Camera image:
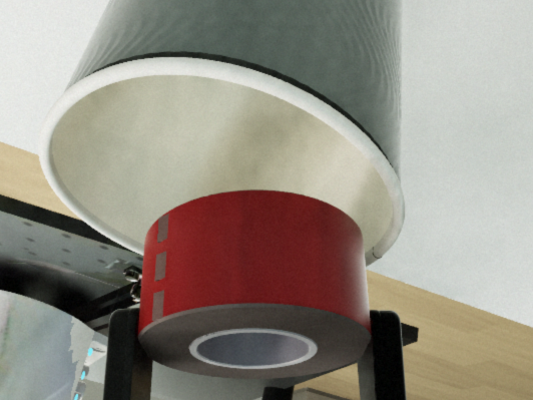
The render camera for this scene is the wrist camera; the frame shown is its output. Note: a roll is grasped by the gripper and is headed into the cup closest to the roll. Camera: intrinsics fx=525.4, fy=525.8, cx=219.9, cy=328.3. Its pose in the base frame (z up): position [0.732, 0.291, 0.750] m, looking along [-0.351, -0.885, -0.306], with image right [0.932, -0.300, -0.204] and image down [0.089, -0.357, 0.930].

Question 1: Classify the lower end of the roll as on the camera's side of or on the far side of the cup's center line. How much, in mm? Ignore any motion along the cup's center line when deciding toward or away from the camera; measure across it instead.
2.1 mm to the far side
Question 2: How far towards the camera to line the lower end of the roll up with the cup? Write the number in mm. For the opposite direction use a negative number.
2.1
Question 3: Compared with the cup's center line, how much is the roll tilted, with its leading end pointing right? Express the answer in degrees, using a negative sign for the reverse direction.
-11
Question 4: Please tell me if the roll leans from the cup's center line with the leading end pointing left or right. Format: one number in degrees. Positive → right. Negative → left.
-11
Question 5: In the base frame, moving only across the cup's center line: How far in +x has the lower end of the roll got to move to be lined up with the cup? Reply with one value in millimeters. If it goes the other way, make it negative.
-9.1
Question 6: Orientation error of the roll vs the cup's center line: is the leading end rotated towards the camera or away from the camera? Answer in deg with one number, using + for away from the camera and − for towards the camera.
3
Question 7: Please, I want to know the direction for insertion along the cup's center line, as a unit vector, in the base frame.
[0.00, 0.00, -1.00]
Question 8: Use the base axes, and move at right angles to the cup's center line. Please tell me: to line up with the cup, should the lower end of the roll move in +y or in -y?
+y
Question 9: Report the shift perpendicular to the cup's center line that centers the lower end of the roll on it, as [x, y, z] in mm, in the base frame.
[-9.1, 6.0, 0.0]
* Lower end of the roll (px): (251, 251)
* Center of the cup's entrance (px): (217, 206)
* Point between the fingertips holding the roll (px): (253, 312)
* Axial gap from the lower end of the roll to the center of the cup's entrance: 8.8 mm
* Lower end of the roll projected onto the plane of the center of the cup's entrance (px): (258, 220)
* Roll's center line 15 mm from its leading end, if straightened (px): (239, 307)
